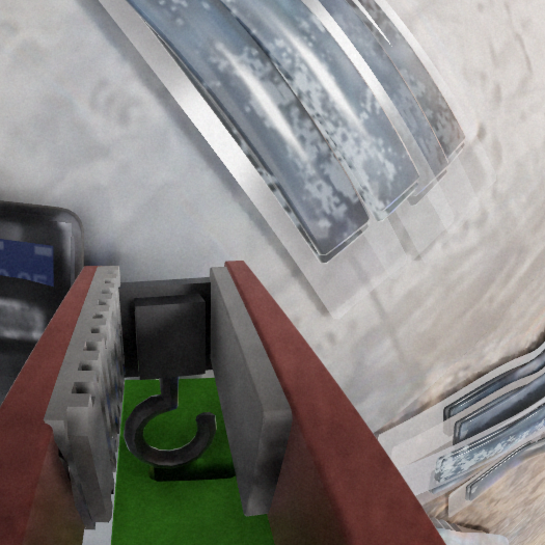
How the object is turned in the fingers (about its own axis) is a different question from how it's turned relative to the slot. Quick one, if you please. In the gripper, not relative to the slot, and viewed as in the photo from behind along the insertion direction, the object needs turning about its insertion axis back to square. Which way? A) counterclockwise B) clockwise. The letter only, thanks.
B

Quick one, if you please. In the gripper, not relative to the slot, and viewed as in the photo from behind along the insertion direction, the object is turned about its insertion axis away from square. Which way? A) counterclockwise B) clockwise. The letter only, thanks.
A

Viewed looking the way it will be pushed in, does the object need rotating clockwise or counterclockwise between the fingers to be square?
clockwise

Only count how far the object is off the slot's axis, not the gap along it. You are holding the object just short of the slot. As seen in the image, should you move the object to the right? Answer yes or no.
Yes

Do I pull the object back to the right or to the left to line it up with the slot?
right

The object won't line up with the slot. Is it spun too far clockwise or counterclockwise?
It's spun 7° too far counterclockwise.

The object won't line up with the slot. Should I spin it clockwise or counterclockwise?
Spin it 7° clockwise.

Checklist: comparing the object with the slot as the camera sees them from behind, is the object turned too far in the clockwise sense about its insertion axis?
No

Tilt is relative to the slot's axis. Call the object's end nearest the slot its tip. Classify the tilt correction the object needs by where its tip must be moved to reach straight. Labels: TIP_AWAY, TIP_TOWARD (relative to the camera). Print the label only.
TIP_AWAY
